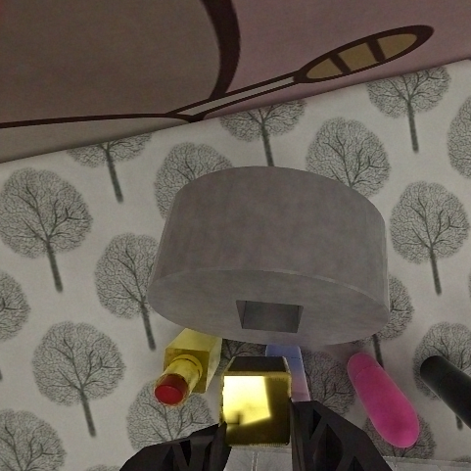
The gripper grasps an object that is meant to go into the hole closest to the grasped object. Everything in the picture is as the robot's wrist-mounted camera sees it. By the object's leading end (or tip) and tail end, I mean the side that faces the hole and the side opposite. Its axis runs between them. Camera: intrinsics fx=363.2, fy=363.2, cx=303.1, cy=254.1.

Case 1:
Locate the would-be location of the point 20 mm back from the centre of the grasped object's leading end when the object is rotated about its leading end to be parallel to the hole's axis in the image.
(250, 426)
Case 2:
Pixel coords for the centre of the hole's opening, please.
(269, 318)
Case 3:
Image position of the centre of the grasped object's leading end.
(258, 363)
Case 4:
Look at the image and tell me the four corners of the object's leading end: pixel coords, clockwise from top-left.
(232, 355), (286, 356), (291, 372), (221, 372)
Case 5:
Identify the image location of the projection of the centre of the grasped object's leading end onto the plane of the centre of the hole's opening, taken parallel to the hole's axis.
(263, 317)
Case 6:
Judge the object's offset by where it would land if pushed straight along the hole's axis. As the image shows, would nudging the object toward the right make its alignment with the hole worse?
No
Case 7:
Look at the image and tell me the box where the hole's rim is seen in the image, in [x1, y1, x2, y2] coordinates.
[235, 299, 304, 333]
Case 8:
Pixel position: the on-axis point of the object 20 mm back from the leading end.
(255, 423)
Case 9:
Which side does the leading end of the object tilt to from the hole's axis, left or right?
Left
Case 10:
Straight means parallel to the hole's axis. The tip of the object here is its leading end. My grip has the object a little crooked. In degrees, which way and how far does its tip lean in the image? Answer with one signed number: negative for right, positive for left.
4°
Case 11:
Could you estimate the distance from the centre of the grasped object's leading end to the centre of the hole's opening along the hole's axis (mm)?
16.3 mm
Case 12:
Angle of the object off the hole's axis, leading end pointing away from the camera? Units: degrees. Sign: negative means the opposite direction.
-19
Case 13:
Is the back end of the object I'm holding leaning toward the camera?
No.
